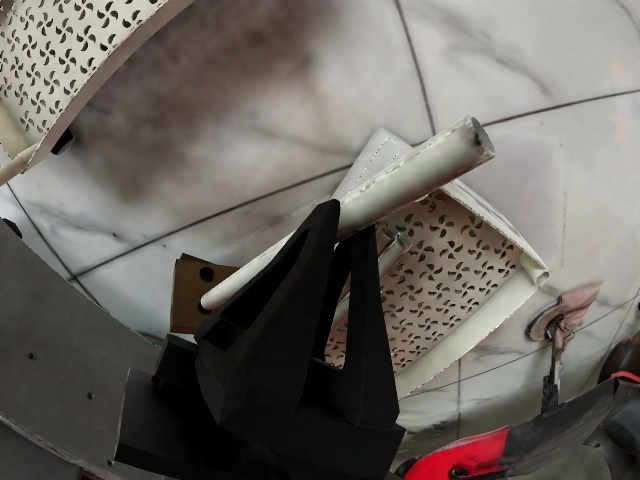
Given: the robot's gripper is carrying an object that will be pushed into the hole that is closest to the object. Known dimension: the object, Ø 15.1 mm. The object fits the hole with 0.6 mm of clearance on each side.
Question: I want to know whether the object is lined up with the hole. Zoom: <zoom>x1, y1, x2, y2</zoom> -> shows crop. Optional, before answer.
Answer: <zoom>170, 240, 270, 340</zoom>
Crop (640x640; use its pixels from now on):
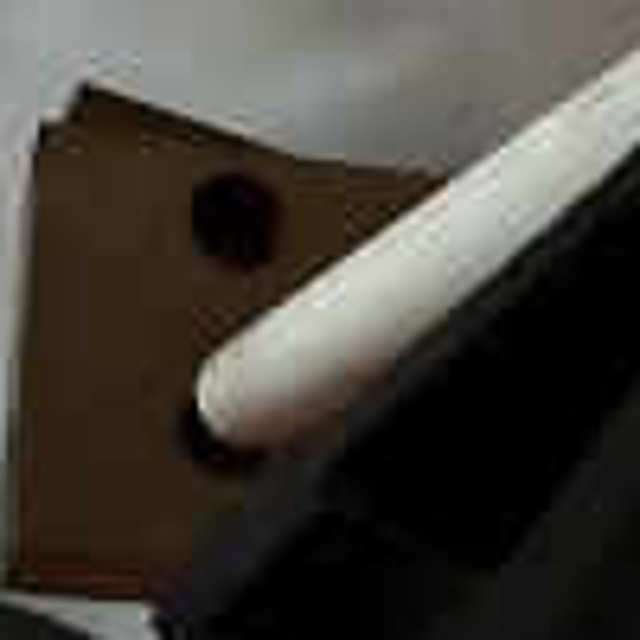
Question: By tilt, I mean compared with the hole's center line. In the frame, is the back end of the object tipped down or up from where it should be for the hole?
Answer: down
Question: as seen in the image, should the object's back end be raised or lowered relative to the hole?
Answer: it should be raised.
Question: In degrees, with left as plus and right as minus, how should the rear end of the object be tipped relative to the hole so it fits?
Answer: +7°
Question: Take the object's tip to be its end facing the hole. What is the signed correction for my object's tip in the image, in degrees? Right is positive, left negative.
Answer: 7°
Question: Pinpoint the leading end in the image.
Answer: [246, 396]
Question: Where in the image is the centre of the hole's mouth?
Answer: [231, 426]
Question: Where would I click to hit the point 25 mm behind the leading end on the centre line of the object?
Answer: [297, 364]
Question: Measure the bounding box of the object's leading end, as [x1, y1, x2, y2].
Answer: [196, 344, 295, 447]
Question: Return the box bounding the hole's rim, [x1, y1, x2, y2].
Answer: [178, 375, 283, 479]
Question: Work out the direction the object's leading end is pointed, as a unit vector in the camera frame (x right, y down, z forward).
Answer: [-0.59, 0.34, 0.73]
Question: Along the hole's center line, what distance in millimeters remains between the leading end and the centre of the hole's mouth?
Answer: Hard to tell at this size: probably 0 to 28 mm. A closer look would settle it.
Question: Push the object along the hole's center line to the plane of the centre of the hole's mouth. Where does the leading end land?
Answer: [227, 425]
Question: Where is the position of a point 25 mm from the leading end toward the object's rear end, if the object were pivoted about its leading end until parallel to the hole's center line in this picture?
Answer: [279, 341]
